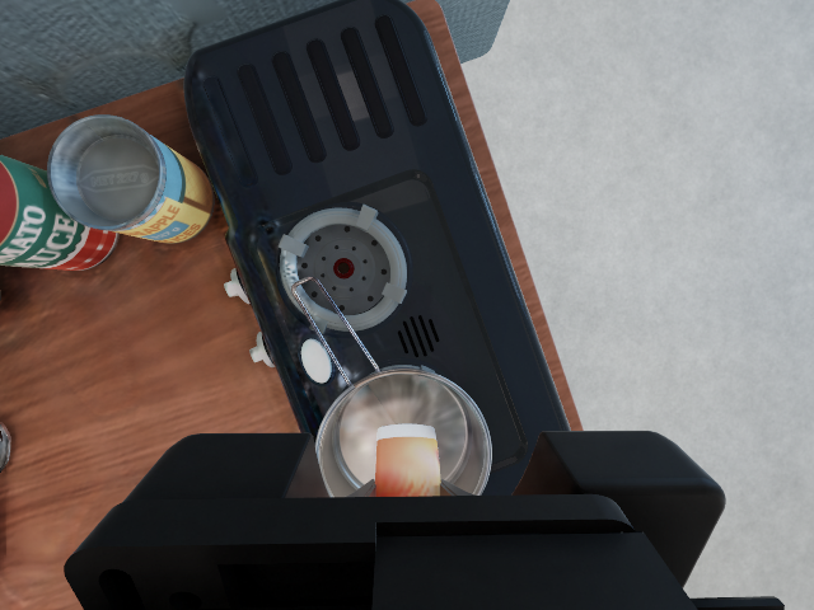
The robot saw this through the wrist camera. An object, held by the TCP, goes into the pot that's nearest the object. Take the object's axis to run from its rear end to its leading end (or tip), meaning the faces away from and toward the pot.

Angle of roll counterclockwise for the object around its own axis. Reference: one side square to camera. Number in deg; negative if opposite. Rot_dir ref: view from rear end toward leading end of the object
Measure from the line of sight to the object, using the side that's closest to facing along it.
-3
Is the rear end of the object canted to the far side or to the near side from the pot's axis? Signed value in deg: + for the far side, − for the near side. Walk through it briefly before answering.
If it were straight, the object would be seen about 31° from end-on
It's seen about 27° from end-on
Its rear end leans 31 - 27 = 4° to the near side, so its leading end points to the far side
Answer: -4
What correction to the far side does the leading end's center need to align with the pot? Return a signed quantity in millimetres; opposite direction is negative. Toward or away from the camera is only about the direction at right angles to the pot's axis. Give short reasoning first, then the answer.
Leading end at (405, 484), pot at (404, 457)
Gap along the axis ≈ 24.4 mm
Pushed straight in, it lands at (404, 458)
Its miss has a component of 0.9 px to the far side
Scale that way ≈ 1.78 px/mm
Offset = 0.9 / 1.78 = 0.5 mm
Answer: -0.5
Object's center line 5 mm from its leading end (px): (406, 489)
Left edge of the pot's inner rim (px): (320, 463)
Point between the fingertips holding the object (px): (404, 487)
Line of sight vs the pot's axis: 27°
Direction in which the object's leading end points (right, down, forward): [-0.03, 0.03, 1.00]
